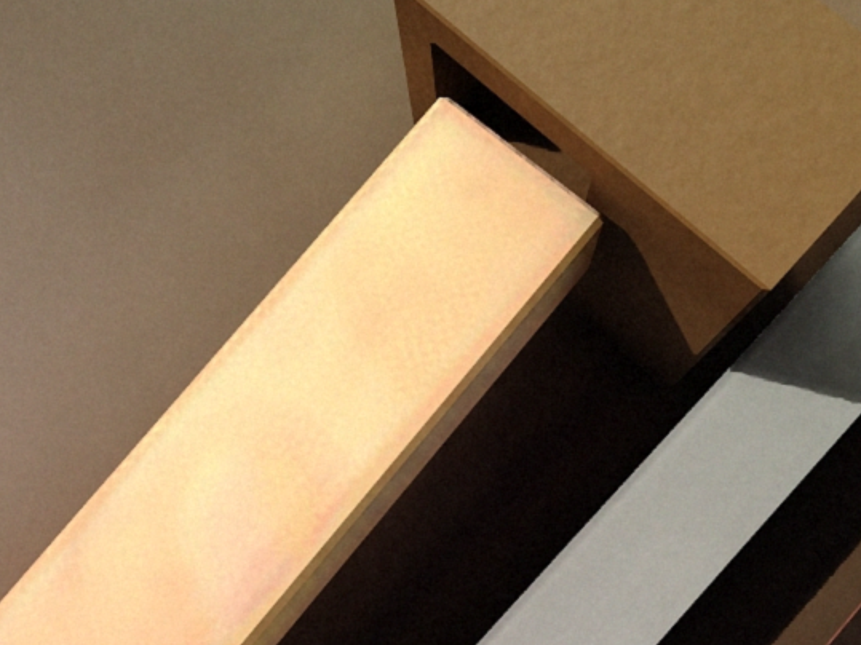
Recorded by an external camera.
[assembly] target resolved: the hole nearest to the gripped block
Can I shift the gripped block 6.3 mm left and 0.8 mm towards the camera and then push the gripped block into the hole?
No. Tilt the gripped block's rear end 4° left, pivoting on its leading end. Then make that move, and slide it straight in.
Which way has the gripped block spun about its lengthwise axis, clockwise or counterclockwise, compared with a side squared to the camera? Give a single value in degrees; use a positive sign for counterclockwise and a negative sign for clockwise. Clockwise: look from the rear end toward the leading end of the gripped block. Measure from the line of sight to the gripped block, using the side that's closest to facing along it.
10
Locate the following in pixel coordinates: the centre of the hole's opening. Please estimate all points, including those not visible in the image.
[507, 147]
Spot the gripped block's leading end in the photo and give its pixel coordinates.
[521, 184]
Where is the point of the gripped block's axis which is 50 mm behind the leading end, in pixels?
[333, 406]
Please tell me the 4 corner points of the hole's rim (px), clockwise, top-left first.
[429, 39], [592, 175], [574, 240], [438, 123]
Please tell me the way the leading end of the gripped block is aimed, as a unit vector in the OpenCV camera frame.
[0.64, -0.76, 0.12]
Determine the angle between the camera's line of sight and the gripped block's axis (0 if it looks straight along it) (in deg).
76°
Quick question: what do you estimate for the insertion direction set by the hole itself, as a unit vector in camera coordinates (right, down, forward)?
[0.69, -0.71, 0.15]
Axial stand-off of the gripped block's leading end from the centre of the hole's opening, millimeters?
2.8 mm
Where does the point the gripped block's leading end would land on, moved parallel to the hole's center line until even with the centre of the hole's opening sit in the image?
[532, 173]
